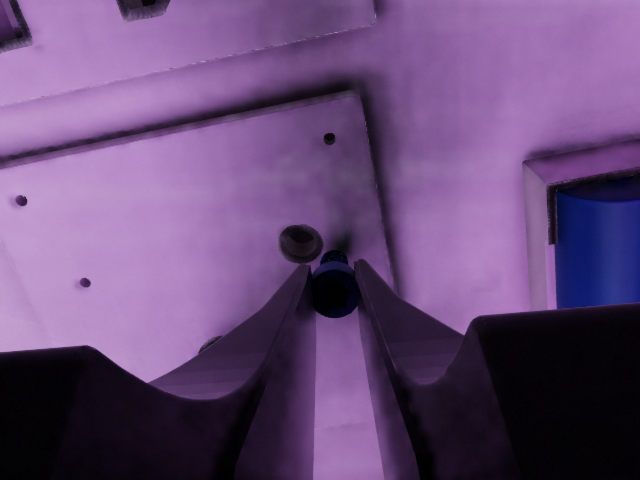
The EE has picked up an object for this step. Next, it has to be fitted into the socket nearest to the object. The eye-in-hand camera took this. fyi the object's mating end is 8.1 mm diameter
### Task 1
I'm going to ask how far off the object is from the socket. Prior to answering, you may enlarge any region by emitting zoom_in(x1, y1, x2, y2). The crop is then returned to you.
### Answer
zoom_in(230, 200, 400, 370)
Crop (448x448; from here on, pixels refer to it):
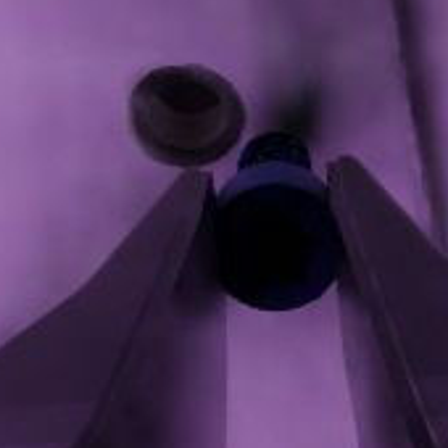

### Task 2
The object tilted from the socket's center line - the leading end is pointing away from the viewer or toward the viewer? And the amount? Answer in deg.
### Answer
Away, 12°

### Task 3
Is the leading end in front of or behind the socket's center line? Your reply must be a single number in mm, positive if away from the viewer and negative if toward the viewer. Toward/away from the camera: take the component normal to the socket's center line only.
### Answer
4

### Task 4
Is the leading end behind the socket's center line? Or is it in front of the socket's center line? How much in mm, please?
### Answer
Behind, 4 mm
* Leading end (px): [274, 166]
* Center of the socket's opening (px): [187, 117]
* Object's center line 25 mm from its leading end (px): [275, 237]
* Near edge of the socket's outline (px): [188, 81]
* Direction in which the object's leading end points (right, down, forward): [0.02, -0.23, 0.97]
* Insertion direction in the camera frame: [0.01, -0.43, 0.90]
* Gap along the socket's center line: 4 mm
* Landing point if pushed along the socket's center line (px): [274, 150]
